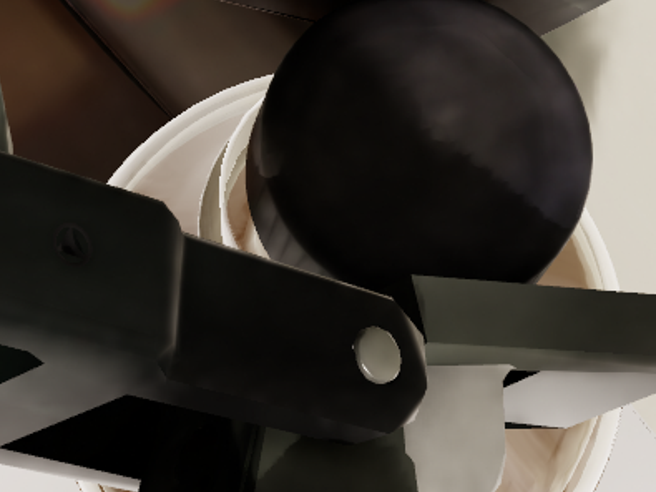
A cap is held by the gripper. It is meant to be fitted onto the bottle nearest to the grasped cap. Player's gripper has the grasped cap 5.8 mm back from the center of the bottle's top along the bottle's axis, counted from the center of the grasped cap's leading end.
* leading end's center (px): (408, 181)
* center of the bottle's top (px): (348, 184)
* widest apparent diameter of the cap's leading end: 328 px
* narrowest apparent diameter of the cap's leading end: 306 px
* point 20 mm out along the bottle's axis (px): (353, 112)
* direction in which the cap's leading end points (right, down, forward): [-0.16, 0.24, 0.96]
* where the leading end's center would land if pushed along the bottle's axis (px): (405, 200)
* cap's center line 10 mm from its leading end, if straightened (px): (413, 145)

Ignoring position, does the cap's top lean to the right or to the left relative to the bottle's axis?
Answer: right

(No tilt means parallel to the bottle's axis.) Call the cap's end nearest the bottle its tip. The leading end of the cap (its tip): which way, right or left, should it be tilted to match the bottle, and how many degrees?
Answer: Right, 7°

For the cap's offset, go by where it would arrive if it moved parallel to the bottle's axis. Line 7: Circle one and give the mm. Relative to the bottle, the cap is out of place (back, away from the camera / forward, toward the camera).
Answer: Forward, toward the camera, 1.0 mm

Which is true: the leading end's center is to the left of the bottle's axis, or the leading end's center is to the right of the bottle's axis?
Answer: right

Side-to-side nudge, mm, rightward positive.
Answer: -5.5 mm
